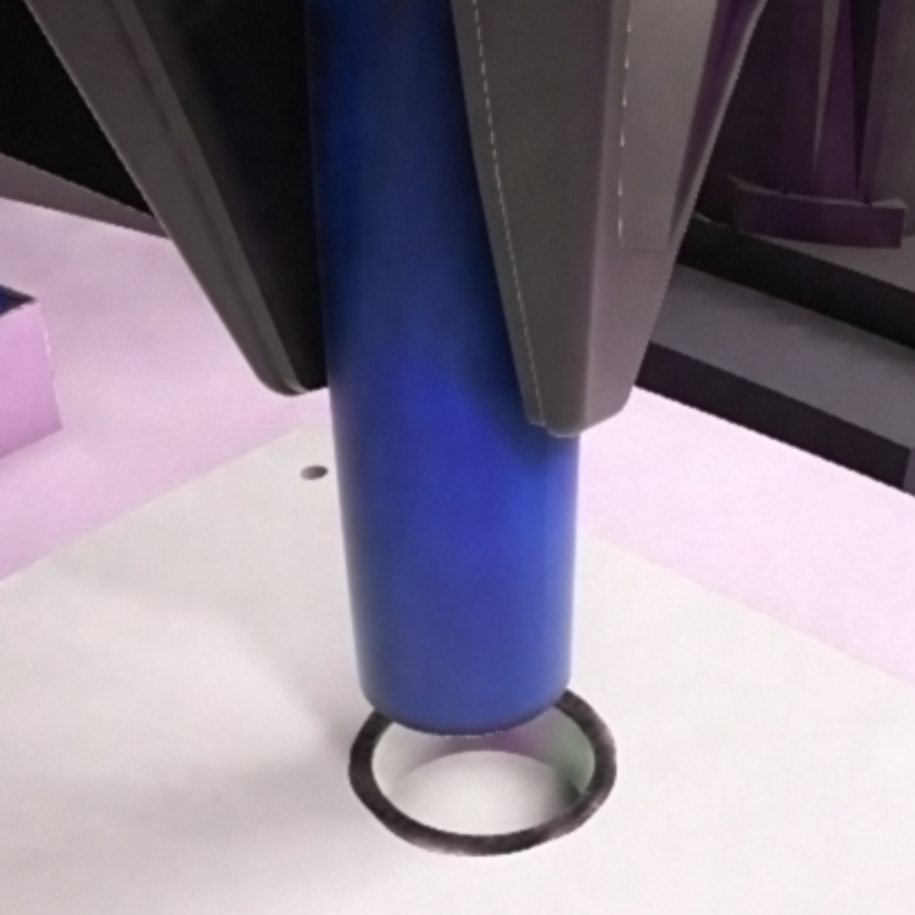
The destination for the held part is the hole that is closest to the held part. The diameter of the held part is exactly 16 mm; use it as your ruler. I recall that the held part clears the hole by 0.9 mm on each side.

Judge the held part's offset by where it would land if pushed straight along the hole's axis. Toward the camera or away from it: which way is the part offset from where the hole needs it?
Toward
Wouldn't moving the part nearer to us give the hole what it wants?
No
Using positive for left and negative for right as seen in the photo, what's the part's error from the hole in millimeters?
+1 mm
